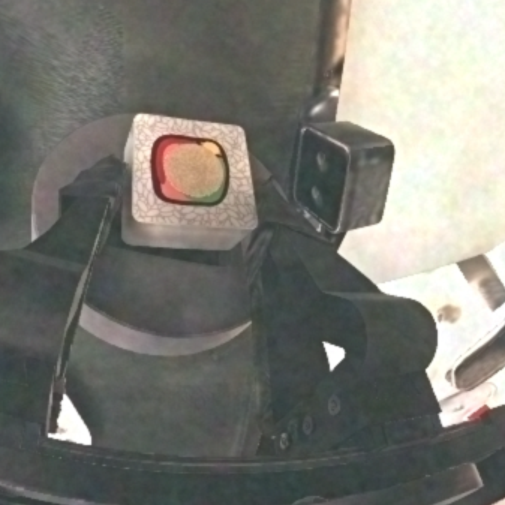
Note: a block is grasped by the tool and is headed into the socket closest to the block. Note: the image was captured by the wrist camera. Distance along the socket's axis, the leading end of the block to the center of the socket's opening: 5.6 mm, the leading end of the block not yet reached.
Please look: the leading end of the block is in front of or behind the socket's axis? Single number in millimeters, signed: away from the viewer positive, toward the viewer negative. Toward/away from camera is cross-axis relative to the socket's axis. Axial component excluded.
0
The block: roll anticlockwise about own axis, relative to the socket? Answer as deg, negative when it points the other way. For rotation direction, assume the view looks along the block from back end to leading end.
8
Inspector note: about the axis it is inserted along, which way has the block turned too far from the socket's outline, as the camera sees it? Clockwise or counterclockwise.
counterclockwise
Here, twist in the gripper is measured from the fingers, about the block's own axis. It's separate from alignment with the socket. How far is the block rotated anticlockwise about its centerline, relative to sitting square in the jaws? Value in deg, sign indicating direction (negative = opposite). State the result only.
9
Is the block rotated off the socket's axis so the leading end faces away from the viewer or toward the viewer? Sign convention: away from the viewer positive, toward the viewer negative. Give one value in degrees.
11
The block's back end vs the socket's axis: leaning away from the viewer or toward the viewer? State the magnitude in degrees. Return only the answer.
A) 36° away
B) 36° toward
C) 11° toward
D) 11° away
C
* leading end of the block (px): (177, 197)
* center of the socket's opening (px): (172, 207)
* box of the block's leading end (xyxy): [120, 145, 234, 250]
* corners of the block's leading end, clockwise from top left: (124, 145), (224, 156), (234, 250), (120, 244)
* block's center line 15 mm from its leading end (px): (188, 178)
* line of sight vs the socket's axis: 37°
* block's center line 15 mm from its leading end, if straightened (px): (189, 171)
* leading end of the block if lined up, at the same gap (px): (176, 198)
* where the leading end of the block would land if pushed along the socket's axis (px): (173, 206)
